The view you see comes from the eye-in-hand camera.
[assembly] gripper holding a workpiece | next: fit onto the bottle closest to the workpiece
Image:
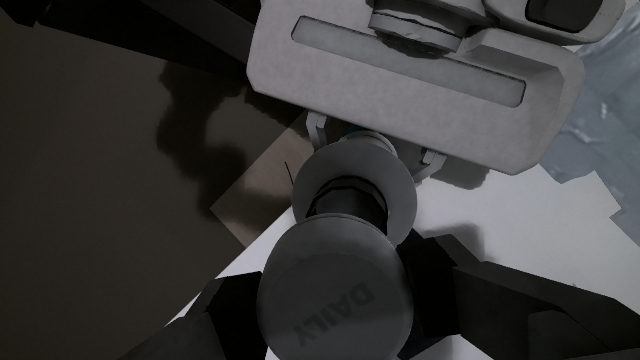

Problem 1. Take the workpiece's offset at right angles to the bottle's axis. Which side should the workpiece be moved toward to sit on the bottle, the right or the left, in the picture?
left
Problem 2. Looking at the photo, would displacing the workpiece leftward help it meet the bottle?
Yes
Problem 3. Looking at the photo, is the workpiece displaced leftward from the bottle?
No
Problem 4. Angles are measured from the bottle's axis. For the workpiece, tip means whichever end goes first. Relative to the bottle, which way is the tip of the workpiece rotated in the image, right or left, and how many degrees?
Left, 8 degrees
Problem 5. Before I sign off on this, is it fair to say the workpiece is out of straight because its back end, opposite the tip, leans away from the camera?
No
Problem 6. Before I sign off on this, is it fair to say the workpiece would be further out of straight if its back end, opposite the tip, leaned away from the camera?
No
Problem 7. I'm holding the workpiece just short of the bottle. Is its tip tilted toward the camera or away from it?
Away from the camera.
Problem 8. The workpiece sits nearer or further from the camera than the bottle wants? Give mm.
Further, 3.1 mm.
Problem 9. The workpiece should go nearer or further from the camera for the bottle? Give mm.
Nearer, 3.1 mm.
